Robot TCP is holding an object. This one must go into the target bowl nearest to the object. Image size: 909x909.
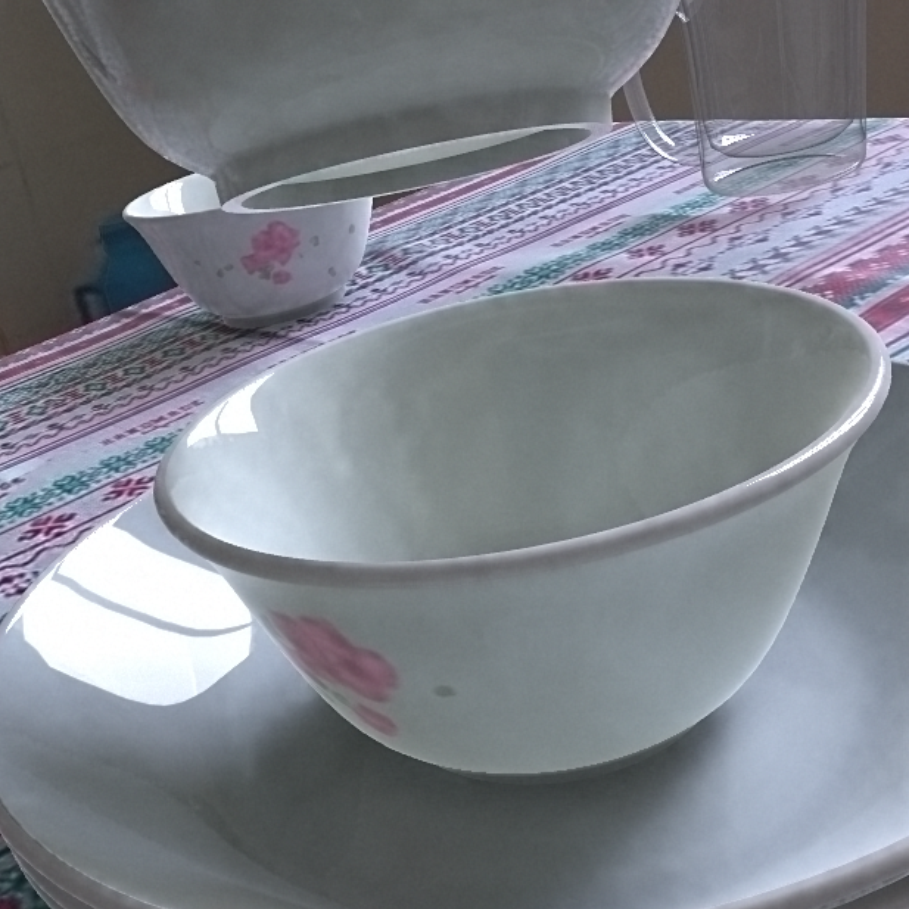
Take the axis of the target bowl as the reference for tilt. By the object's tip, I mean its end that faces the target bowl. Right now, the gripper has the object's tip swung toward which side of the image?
Left
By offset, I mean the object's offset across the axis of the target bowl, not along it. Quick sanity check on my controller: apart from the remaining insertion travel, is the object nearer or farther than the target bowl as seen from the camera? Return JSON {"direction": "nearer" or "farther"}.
{"direction": "nearer"}
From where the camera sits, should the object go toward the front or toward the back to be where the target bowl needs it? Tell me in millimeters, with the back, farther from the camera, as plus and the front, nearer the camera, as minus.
+3.6 mm
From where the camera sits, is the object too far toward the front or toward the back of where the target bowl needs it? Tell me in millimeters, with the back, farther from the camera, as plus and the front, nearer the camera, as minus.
-3.6 mm
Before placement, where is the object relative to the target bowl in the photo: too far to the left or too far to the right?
It's too far to the left.
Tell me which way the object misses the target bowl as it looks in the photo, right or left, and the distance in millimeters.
Left, 6.2 millimeters
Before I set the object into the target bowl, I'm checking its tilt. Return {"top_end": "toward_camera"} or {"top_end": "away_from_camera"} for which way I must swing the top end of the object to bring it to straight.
{"top_end": "toward_camera"}
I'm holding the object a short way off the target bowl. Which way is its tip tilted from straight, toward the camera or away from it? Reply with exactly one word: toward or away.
toward
